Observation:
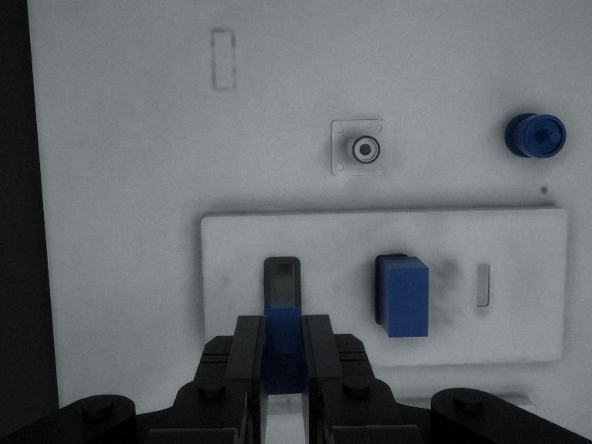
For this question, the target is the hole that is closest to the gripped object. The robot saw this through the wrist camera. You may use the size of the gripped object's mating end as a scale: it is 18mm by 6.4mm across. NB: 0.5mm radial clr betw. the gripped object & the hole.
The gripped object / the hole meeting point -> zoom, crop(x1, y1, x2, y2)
crop(160, 210, 370, 420)
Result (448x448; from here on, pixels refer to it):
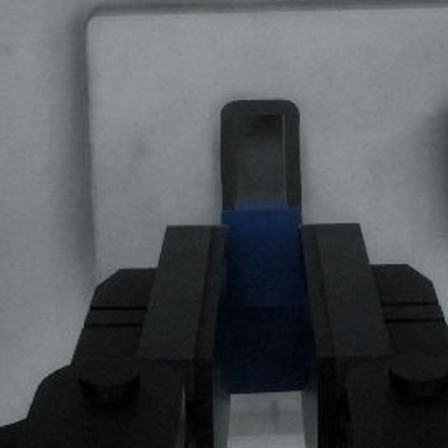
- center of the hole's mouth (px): (261, 178)
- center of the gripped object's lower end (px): (264, 265)
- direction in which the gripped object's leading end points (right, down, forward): [-0.02, -0.17, 0.99]
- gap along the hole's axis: 33 mm
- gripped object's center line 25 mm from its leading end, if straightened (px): (269, 340)
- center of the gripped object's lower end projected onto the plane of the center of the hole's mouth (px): (259, 194)
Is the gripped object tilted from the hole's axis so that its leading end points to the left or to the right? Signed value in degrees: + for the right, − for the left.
1
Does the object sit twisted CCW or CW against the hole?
It sits twisted 2° CCW.
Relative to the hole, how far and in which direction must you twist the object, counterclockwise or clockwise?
Twist it 2° clockwise.
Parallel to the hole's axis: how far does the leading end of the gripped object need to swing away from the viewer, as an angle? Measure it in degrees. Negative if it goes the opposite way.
1
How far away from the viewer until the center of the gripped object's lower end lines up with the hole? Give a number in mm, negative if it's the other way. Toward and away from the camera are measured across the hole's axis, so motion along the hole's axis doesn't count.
-2
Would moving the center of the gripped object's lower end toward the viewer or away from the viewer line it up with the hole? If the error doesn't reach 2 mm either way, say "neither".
toward
